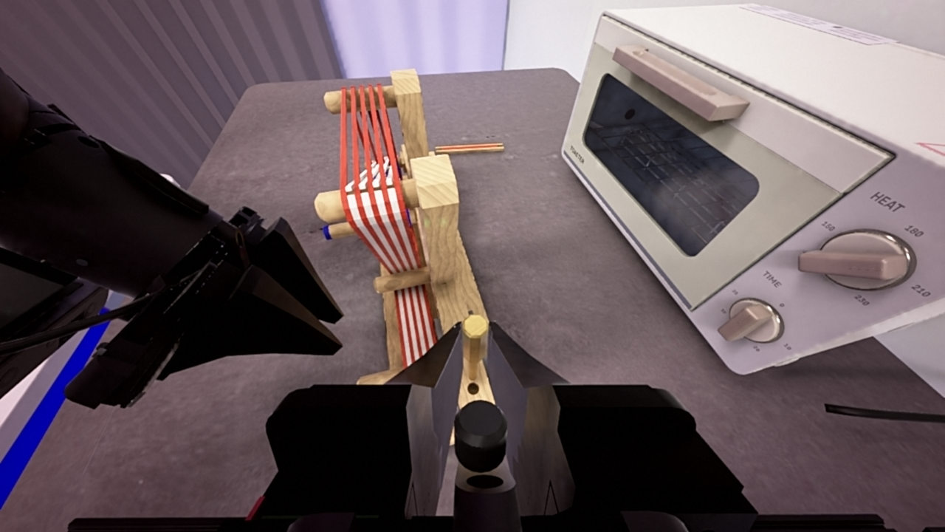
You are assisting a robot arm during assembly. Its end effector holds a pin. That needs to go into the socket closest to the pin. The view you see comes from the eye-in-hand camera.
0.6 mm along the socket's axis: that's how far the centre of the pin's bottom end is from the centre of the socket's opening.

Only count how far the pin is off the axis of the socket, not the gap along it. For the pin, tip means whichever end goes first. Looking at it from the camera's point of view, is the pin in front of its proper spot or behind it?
behind
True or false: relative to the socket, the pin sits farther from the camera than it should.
True
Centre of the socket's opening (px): (473, 388)
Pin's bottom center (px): (472, 376)
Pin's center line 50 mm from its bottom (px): (474, 347)
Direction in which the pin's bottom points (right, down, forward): [-0.02, 0.61, 0.79]
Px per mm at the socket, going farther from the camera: 1.6
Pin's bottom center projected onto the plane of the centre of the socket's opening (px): (472, 376)
